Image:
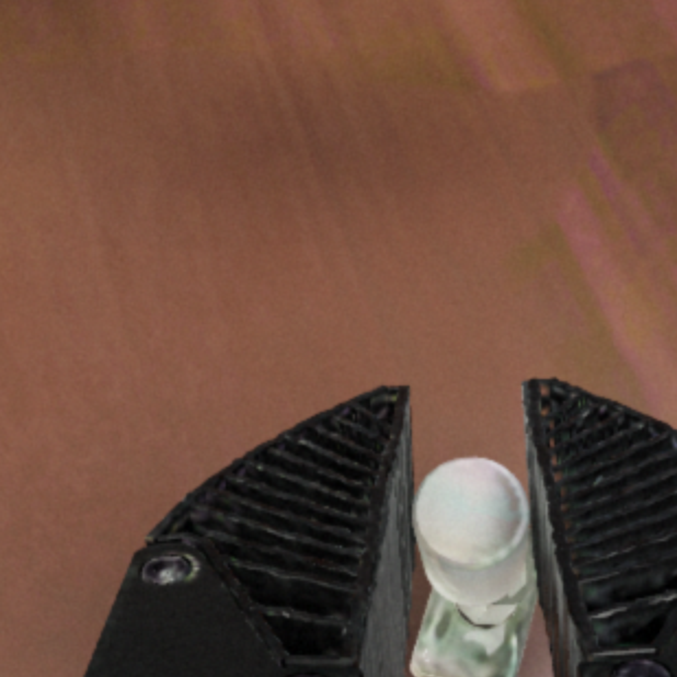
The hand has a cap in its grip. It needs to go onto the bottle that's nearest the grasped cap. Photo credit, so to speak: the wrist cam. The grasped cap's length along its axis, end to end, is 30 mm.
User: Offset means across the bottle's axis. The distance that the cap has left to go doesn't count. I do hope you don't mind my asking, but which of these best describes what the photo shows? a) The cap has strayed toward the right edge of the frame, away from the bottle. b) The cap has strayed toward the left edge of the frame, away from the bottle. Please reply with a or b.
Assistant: b

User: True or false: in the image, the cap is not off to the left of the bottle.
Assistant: False

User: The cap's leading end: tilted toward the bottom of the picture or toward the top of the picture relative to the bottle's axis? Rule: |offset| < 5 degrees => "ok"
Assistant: ok

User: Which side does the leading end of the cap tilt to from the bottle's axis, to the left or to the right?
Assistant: right
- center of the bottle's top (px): (501, 573)
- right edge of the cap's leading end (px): (524, 558)
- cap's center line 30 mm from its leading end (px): (470, 510)
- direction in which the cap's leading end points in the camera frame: [-0.04, 0.51, 0.86]

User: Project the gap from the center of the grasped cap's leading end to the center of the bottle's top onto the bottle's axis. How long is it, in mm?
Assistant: Hard to tell from nearly end-on: about 11 to 30 mm. A look from the side would help.
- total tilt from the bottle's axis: 6 degrees
